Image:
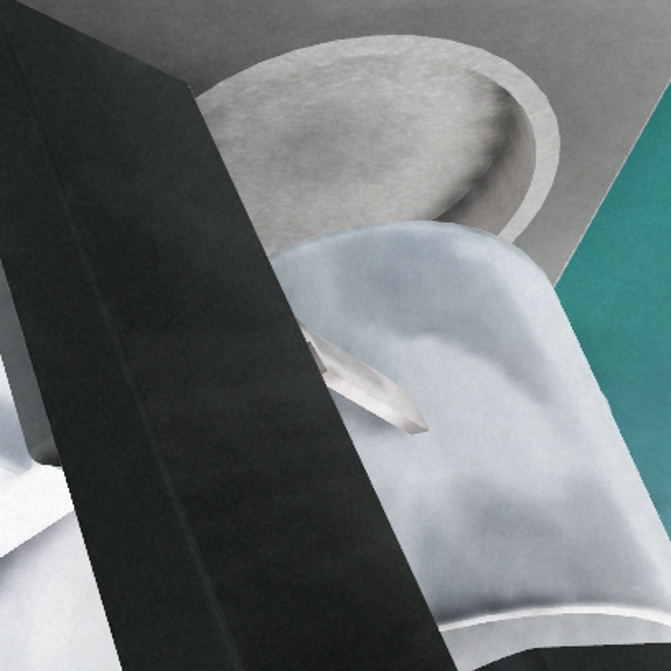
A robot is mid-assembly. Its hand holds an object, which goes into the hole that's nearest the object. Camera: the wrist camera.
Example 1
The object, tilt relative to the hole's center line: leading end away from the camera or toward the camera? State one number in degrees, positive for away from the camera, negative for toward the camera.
+0.8

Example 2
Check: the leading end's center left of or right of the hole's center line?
Left

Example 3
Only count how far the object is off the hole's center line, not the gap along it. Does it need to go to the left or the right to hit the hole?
right

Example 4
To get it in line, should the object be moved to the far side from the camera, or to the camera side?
To the camera side, 4 mm.

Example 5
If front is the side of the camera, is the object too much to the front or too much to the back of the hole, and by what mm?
Too much to the back, 4 mm.
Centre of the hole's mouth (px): [336, 201]
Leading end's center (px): [355, 342]
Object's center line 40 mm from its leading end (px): [436, 610]
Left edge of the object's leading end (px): [170, 394]
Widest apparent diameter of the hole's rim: 408 px
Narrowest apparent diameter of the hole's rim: 249 px
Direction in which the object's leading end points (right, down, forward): [-0.12, -0.72, 0.68]
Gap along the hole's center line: 22 mm
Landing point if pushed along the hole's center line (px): [319, 221]
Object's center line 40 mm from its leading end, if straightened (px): [436, 612]
